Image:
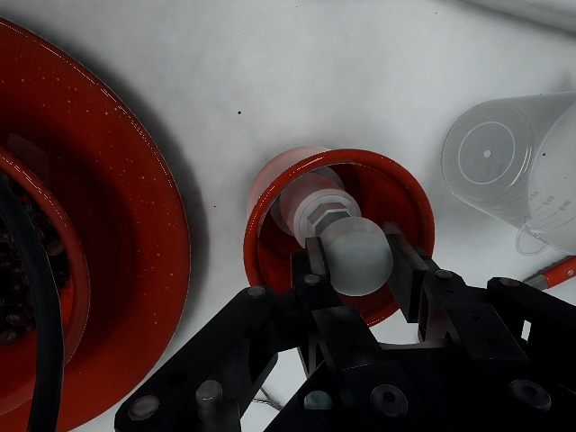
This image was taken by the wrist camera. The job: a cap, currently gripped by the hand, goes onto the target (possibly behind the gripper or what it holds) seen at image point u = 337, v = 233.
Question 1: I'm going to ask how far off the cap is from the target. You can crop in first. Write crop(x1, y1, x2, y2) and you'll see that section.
crop(290, 190, 410, 310)
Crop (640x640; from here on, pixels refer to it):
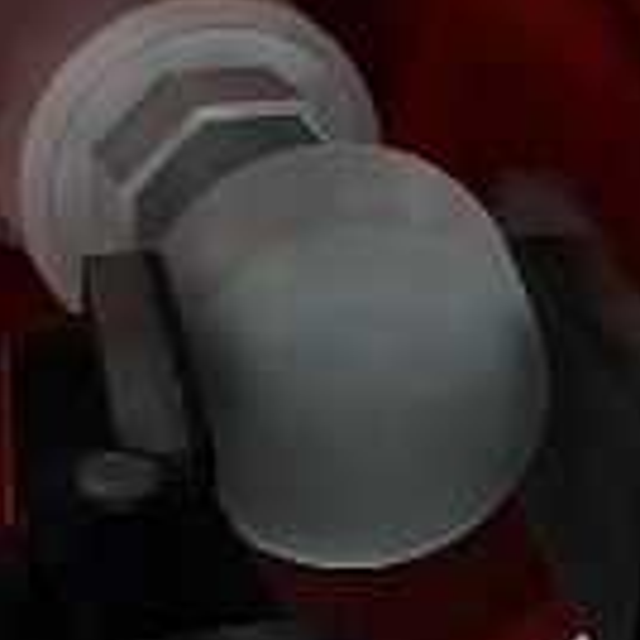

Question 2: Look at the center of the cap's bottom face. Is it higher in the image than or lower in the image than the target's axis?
lower

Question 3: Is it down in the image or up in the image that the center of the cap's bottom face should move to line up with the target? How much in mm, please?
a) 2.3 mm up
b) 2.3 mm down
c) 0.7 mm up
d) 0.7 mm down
a

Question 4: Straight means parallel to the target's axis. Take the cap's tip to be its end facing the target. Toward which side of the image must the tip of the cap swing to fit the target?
Left

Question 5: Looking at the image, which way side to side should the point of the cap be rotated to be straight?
Left

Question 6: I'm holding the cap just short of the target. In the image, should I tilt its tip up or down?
Down

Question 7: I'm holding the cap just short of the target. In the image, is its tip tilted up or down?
Up

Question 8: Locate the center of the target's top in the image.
(253,233)

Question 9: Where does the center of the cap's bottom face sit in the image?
(327,323)

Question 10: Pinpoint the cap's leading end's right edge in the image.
(516,322)

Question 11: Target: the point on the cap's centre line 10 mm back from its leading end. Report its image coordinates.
(350,378)

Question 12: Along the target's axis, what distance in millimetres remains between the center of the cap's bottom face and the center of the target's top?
16.9 mm

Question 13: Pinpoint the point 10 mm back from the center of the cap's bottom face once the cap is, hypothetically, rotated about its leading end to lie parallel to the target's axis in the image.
(368,369)

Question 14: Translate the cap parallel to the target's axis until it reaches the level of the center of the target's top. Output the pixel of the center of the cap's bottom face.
(267,255)
